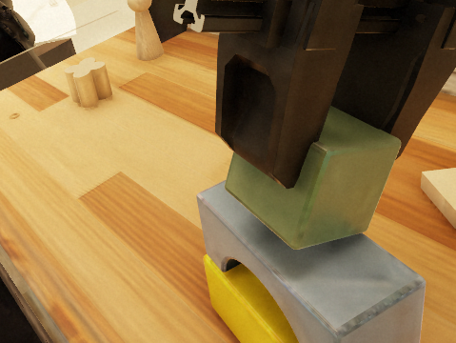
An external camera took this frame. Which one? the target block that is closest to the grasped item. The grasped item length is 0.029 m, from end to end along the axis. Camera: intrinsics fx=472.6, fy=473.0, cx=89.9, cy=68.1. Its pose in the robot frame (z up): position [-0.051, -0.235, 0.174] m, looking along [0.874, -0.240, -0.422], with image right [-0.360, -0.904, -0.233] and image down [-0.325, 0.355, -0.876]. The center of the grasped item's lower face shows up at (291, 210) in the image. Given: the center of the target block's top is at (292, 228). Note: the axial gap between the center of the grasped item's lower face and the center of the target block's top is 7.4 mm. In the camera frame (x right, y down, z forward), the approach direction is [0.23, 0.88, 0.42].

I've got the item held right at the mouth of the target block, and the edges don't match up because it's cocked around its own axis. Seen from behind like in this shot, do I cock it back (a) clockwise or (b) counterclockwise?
a

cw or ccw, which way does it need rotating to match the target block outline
cw

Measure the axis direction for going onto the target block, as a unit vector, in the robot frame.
[0.00, 0.00, -1.00]

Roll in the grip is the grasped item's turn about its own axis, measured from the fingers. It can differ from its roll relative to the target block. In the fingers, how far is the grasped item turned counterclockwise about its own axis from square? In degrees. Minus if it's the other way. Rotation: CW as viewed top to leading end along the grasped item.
-1

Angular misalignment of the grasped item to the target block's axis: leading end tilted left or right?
Left

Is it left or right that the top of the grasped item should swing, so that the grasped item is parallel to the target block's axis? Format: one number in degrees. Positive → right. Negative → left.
-18

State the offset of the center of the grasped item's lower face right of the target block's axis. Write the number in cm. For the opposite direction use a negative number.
0.02

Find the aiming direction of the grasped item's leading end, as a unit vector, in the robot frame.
[0.03, 0.37, -0.93]

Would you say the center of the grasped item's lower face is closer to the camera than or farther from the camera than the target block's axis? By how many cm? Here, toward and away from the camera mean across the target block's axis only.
0.02 cm closer

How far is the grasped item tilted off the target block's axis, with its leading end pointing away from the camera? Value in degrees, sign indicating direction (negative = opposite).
-13

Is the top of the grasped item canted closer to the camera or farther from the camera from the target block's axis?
Farther

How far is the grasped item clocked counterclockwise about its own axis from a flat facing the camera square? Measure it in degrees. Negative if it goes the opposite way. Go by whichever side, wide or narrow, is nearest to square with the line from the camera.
-35

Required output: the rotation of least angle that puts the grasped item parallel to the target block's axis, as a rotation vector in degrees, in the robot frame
[-22, 2, 0]

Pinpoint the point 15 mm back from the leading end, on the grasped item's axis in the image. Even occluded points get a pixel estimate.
(306, 165)

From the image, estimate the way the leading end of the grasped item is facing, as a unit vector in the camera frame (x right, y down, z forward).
[-0.13, 0.94, 0.33]

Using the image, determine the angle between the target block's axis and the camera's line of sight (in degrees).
44

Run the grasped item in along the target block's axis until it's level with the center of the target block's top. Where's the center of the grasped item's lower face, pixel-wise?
(293, 229)

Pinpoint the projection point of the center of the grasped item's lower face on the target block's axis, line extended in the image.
(291, 209)

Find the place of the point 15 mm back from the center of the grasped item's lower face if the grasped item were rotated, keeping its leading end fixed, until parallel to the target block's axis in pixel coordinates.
(288, 169)

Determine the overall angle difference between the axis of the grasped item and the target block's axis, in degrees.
22
